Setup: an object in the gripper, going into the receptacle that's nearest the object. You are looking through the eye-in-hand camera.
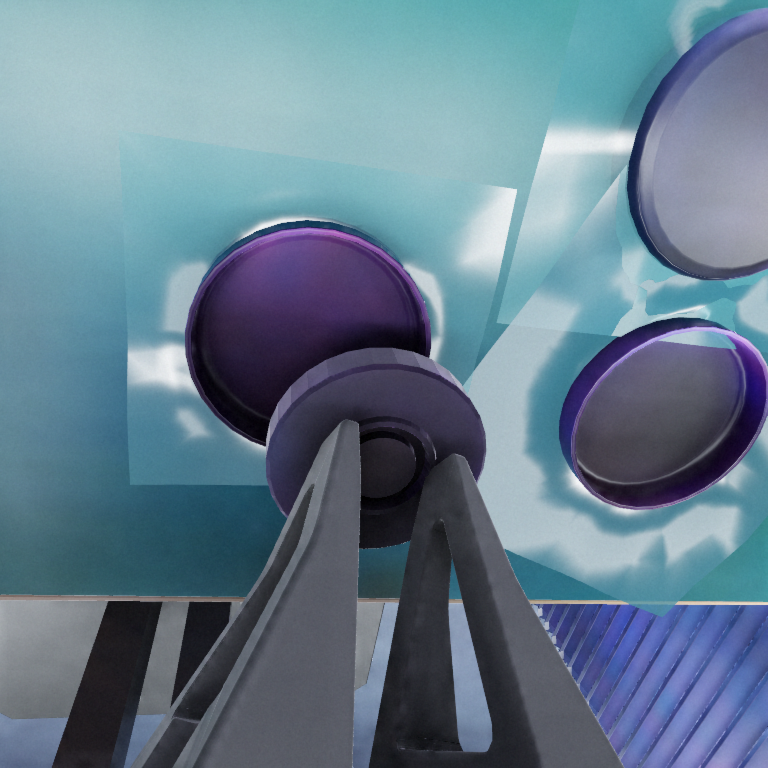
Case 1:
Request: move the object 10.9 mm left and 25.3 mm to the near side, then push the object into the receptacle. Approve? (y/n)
Yes. It's already straight, so go ahead.
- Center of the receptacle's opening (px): [312, 351]
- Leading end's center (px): [372, 439]
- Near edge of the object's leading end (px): [356, 347]
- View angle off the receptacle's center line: 23 deg
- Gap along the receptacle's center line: 6.7 mm
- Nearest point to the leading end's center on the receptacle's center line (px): [313, 362]
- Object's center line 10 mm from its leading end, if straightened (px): [378, 461]
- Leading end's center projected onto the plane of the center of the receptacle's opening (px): [369, 427]
